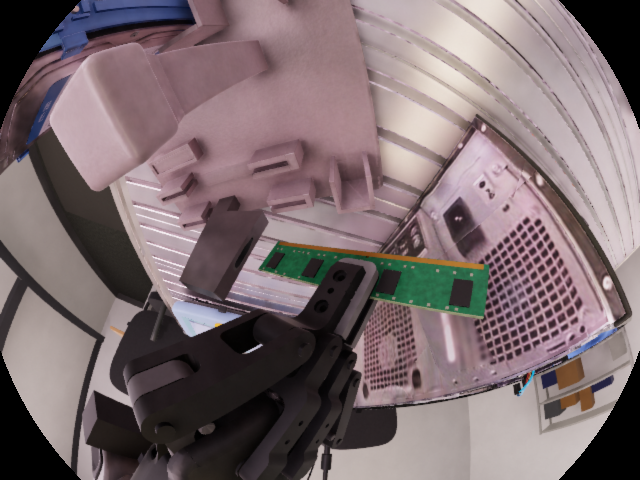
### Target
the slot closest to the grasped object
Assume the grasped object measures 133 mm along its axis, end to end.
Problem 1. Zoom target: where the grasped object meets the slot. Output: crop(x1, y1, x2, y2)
crop(200, 150, 360, 310)
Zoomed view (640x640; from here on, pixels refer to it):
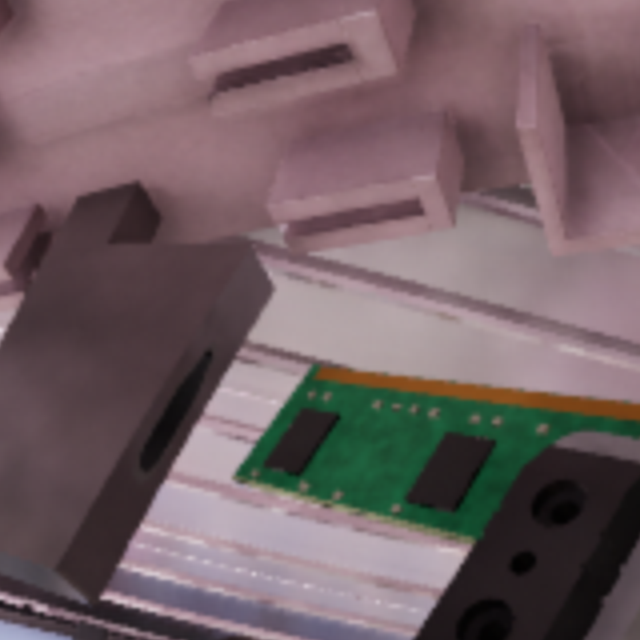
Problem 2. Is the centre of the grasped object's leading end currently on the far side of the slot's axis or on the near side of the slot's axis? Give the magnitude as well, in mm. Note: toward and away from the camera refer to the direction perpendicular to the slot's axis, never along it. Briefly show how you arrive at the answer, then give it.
Leading end at [275, 422], slot at [177, 409]
Gap along the axis ≈ 20.9 mm
Pushed straight in, it lands at [185, 410]
Its miss has a component of 7.8 px to the far side
Scale that way ≈ 3.47 px/mm
Offset = 7.8 / 3.47 = 2.2 mm
=> 2.2 mm to the far side
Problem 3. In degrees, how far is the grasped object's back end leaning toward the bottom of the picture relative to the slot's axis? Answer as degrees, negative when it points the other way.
3
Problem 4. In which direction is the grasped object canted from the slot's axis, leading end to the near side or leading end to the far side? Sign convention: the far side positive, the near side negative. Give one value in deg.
15
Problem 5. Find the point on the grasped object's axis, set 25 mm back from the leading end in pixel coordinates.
[377, 441]
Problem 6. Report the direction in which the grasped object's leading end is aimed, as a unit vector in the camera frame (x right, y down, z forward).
[-0.79, -0.08, 0.61]
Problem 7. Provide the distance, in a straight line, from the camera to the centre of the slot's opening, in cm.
17.5 cm
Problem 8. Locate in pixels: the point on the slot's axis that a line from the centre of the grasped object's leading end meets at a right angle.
[267, 420]
